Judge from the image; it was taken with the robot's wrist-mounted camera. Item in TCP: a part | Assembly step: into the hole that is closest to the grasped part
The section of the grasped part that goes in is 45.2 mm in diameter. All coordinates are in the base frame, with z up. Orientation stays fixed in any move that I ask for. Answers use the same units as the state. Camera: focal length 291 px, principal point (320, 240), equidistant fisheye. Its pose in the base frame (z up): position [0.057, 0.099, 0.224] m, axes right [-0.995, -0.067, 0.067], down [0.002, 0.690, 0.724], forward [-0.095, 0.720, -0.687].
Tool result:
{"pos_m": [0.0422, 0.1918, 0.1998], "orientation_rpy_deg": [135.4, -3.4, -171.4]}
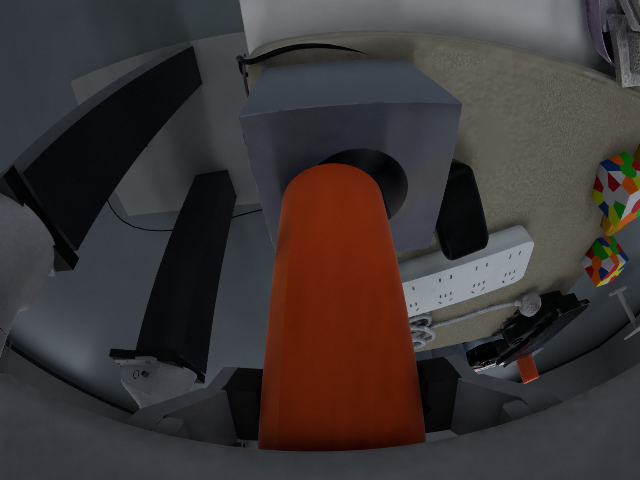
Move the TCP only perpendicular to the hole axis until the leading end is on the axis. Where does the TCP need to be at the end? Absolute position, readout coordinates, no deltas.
[0.0307, 0.1891, 0.1998]
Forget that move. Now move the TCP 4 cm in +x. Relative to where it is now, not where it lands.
[0.0400, 0.0000, 0.0000]
